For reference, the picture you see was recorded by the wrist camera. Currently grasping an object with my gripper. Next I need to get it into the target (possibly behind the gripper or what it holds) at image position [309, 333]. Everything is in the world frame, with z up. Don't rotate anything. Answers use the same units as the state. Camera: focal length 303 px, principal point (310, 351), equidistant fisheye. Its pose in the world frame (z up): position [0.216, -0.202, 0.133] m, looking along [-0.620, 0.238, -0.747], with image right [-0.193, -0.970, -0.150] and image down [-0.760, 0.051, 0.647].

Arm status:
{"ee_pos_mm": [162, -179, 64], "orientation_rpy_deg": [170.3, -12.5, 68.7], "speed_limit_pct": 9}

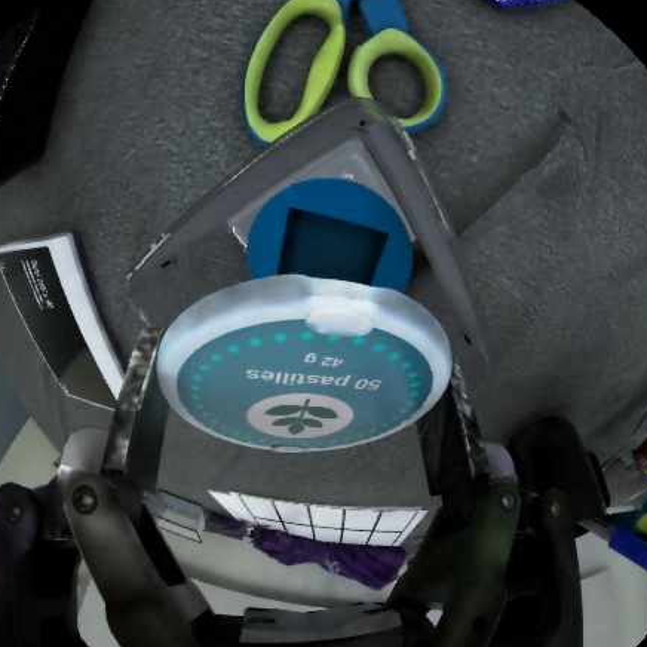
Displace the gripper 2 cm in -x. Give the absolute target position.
[142, -179, 64]

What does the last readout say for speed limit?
9%

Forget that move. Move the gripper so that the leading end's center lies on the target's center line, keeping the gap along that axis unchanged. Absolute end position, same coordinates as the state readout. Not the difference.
[167, -178, 64]
